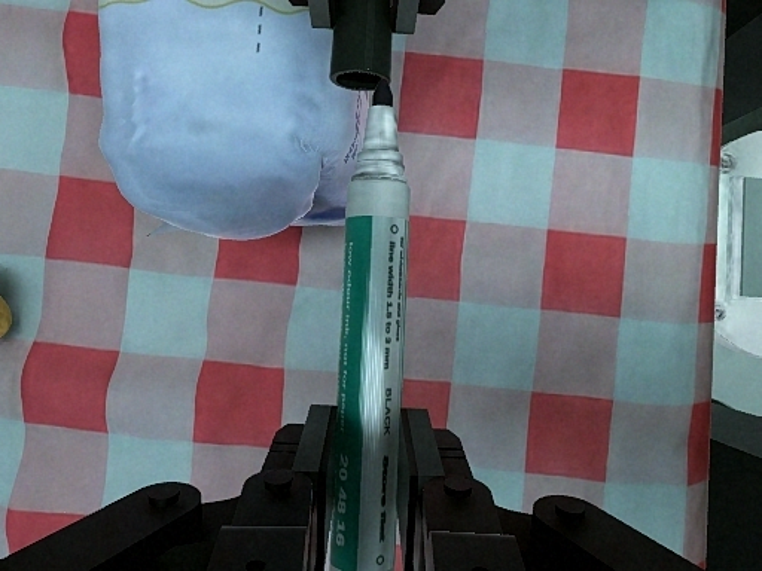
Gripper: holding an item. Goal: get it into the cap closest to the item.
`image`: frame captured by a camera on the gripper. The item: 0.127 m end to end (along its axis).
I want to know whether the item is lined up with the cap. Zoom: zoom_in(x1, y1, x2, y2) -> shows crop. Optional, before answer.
zoom_in(300, 50, 460, 210)
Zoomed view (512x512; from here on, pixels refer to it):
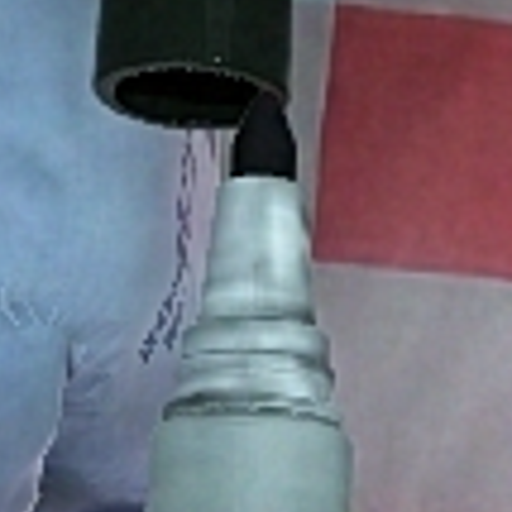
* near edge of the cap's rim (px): [191, 70]
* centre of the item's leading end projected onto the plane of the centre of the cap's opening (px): [268, 62]
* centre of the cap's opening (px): [191, 98]
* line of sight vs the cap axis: 71 deg
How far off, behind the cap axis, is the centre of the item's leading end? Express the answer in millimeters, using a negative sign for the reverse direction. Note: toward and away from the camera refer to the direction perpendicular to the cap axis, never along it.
-9.1
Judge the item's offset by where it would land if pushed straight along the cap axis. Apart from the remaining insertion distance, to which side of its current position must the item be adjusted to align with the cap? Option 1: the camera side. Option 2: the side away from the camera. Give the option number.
2
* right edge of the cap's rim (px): [269, 103]
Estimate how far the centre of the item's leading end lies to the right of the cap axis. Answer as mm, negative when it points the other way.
6.0
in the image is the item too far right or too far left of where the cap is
too far right
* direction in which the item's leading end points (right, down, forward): [0.04, -1.00, 0.04]
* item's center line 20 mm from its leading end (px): [255, 348]
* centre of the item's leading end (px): [266, 94]
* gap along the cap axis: 2.5 mm
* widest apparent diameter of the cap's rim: 155 px
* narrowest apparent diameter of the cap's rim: 53 px
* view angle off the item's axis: 70 deg
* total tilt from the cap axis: 1 deg
